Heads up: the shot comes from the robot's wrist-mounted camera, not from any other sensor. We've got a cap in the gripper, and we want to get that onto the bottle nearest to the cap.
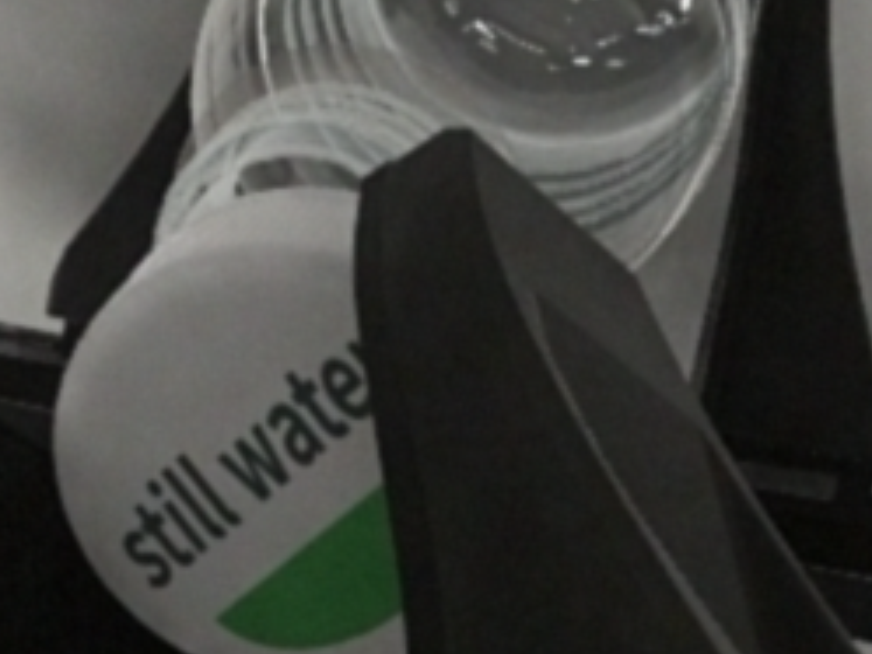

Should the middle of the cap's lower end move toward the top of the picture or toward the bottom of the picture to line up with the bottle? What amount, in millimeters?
down, 1 mm

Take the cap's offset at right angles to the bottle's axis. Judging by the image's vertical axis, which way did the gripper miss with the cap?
Up
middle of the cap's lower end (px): [321, 407]
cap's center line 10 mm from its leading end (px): [284, 469]
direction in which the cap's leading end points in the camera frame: [0.31, -0.41, 0.86]
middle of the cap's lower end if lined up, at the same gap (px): [207, 409]
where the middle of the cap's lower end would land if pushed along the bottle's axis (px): [397, 288]
